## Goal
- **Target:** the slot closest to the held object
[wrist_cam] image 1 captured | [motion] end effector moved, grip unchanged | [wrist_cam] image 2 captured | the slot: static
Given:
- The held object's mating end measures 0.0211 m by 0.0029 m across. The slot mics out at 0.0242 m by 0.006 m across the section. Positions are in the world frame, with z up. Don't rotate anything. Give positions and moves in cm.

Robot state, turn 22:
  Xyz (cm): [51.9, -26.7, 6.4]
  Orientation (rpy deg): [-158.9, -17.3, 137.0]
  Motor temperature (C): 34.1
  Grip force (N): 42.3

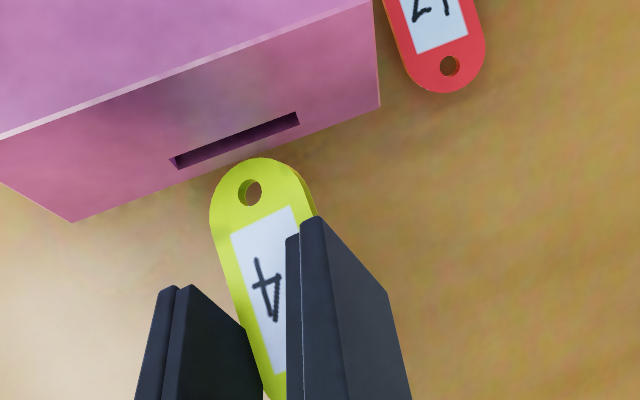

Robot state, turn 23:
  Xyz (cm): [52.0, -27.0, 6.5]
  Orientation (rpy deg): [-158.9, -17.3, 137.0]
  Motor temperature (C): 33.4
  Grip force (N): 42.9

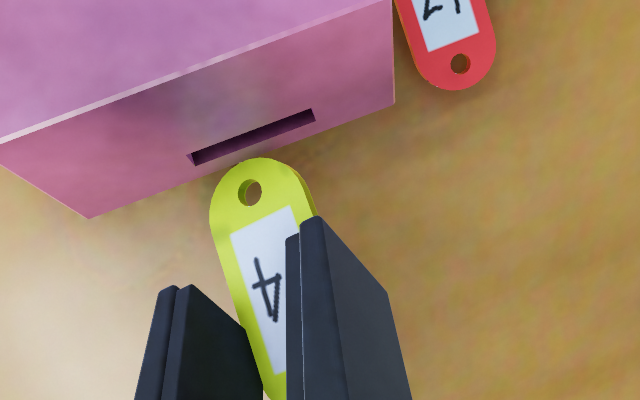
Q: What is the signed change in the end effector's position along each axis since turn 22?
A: [0.1, -0.3, 0.1]
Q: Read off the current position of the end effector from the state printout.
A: [52.0, -27.0, 6.5]
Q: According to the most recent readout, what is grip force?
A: 42.9 N
